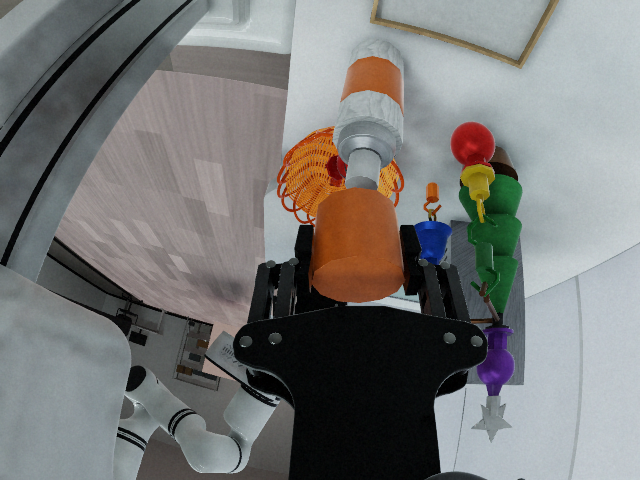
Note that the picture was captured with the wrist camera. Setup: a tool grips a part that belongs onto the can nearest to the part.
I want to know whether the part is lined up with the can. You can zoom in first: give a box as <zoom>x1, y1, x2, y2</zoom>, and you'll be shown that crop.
<zoom>250, 140, 410, 300</zoom>
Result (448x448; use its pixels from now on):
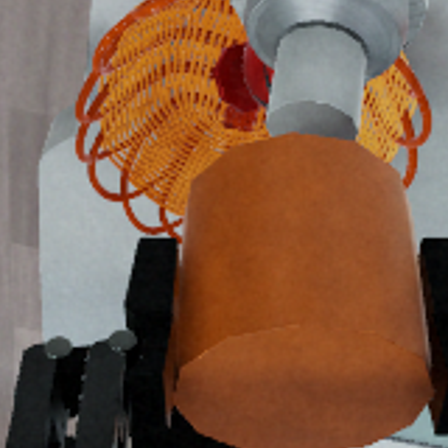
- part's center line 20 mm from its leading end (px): (300, 300)

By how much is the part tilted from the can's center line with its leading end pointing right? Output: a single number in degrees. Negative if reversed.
-7.9
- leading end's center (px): (297, 214)
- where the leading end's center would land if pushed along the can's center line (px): (307, 139)
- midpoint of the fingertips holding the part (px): (299, 286)

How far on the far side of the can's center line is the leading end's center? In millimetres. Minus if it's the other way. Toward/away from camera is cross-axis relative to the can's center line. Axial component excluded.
4

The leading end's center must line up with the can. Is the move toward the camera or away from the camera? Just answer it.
toward
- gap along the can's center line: 17 mm
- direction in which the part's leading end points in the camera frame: [0.04, -0.80, 0.60]

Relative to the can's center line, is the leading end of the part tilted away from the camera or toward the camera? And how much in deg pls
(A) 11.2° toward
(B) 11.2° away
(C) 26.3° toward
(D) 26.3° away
B
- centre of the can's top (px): (311, 129)
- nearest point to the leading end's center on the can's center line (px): (301, 205)
